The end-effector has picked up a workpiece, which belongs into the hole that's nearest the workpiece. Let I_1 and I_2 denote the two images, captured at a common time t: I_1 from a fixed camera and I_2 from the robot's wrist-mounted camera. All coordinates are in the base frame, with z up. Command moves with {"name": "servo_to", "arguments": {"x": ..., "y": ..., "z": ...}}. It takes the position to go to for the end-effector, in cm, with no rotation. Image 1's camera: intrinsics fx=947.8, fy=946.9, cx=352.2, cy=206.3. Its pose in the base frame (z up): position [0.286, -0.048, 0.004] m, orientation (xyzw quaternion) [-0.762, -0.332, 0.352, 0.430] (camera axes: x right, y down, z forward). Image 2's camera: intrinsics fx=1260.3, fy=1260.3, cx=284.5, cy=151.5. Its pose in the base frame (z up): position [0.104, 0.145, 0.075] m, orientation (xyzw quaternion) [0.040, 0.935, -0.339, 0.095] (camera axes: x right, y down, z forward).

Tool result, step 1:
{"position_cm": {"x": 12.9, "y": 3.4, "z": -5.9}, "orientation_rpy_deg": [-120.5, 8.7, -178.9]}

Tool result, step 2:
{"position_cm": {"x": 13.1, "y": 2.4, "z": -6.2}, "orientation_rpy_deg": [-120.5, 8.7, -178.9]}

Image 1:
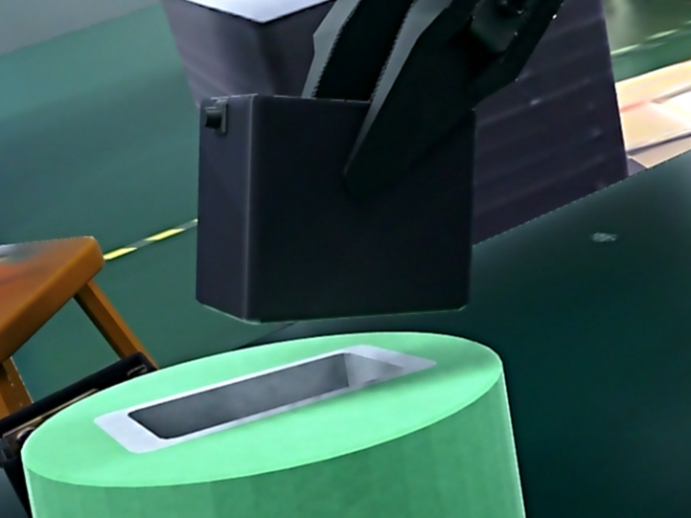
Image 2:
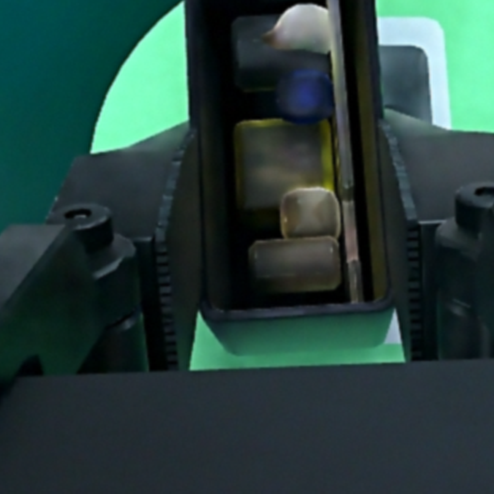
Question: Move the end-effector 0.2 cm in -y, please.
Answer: {"name": "servo_to", "arguments": {"x": 13.1, "y": 2.2, "z": -6.2}}
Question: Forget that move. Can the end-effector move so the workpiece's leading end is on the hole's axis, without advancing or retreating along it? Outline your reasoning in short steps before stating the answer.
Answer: Now at {"x": 13.1, "y": 2.4, "z": -6.2}
Move by {"x": -1.2, "y": -1.2, "z": 0.0}
x: 13.1 - 1.2 = 11.9
y: 2.4 - 1.2 = 1.2
z: -6.2 + 0.0 = -6.2
Answer: {"name": "servo_to", "arguments": {"x": 11.9, "y": 1.2, "z": -6.2}}
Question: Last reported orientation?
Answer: [-120.5, 8.7, -178.9]
